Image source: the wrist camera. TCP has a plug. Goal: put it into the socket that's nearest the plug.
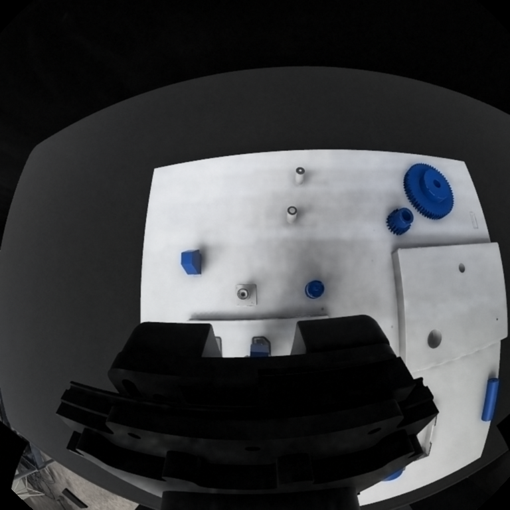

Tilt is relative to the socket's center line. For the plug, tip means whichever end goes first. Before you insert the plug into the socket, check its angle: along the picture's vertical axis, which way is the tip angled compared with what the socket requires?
Up
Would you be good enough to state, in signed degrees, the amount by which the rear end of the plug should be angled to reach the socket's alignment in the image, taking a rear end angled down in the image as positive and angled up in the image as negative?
-10°
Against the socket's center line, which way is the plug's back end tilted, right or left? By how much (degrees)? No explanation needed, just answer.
right, 6 deg
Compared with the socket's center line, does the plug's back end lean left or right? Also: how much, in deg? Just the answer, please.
right, 6 deg
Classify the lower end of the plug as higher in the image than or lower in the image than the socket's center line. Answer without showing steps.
lower
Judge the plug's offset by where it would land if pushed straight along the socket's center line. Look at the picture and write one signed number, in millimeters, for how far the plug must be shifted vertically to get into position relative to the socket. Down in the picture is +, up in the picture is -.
-1.5 mm
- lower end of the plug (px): (258, 353)
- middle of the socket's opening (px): (261, 350)
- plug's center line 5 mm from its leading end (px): (258, 355)
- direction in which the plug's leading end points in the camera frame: [0.00, 0.07, 1.00]
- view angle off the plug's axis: 20 deg
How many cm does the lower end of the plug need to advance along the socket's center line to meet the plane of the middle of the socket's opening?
Can't tell exactly from nearly end-on: about 0.00 to 1.80 cm. A look from the side would help.
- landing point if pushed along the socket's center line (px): (258, 352)
